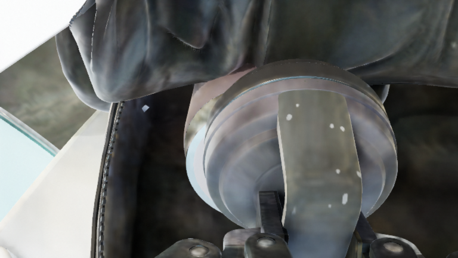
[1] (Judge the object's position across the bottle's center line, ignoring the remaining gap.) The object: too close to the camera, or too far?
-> Too close
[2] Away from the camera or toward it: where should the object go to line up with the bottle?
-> Away from it
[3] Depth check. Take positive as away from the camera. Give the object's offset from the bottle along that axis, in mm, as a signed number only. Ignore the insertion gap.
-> -31.7
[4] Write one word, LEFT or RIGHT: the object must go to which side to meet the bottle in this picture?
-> LEFT
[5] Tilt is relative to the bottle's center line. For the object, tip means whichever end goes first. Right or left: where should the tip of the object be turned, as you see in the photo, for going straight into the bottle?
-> right
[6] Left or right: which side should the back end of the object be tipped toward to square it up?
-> Left
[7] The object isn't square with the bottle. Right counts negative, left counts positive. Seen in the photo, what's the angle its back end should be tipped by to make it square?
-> 2°
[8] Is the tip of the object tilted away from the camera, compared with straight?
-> No
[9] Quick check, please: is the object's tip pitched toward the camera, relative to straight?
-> Yes
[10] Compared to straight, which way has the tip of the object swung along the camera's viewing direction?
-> Toward the camera
